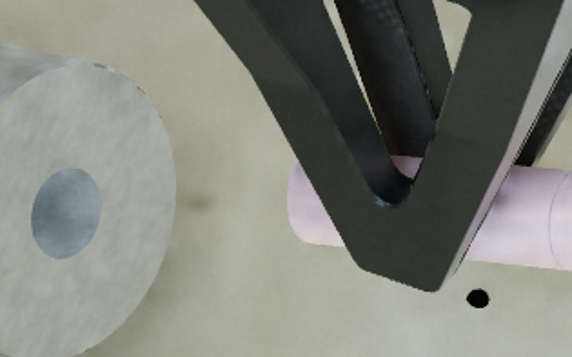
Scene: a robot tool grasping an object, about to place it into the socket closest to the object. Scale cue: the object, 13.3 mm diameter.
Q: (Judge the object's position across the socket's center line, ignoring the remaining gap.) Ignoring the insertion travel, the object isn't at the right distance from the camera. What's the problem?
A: It's too far from the camera.
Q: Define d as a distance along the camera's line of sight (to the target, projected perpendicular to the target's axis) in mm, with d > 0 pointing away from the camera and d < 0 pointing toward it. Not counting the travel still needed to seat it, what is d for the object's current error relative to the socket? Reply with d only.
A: 5.9
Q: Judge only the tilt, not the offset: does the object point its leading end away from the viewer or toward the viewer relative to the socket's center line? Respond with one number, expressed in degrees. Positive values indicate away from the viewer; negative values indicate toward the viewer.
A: -9.1
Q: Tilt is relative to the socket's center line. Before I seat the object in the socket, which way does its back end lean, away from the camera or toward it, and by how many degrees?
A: Away from the camera, by 9.1 degrees.
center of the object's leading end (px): [311, 195]
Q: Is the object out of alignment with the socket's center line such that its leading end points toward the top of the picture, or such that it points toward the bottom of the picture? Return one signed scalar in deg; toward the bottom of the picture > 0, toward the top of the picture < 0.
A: +7.3
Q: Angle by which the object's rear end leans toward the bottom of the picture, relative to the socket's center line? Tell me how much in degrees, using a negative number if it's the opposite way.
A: -7.3
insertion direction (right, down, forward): [-0.67, -0.18, 0.72]
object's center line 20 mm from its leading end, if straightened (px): [415, 221]
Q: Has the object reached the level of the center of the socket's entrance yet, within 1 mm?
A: no
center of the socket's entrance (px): [66, 213]
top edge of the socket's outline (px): [78, 168]
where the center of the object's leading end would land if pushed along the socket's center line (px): [113, 146]
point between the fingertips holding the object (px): [428, 239]
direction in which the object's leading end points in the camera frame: [-0.80, -0.08, 0.59]
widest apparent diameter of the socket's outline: 93 px
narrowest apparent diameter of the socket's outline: 68 px
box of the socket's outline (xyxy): [31, 167, 101, 258]
